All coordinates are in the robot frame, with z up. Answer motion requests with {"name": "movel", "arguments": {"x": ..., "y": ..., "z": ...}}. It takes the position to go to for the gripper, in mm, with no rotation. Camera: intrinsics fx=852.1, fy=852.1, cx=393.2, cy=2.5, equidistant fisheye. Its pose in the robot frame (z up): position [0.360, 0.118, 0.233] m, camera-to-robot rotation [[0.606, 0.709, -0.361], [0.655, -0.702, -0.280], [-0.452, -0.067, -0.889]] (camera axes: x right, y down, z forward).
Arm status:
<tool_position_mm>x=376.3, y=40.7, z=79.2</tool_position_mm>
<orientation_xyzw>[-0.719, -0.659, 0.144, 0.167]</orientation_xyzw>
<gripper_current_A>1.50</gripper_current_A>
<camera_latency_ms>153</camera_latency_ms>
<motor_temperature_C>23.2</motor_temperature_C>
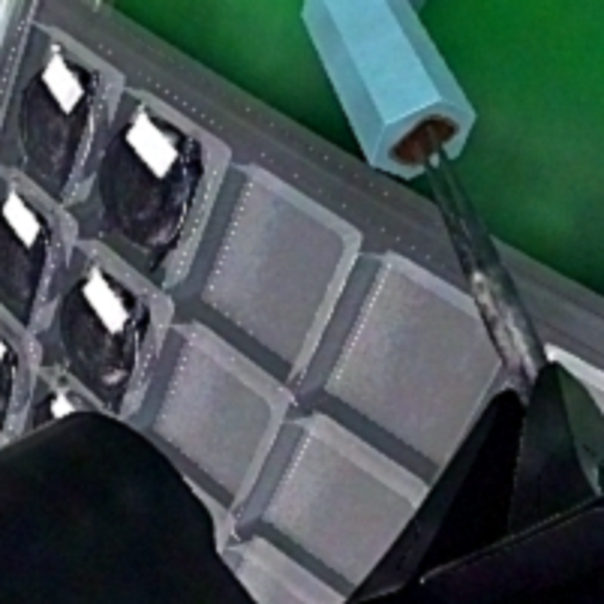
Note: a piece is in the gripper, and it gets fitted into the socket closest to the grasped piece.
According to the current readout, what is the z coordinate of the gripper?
79.2
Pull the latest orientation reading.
[-0.719, -0.659, 0.144, 0.167]
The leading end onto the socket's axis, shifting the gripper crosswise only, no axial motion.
{"name": "movel", "arguments": {"x": 377.7, "y": 38.4, "z": 76.1}}
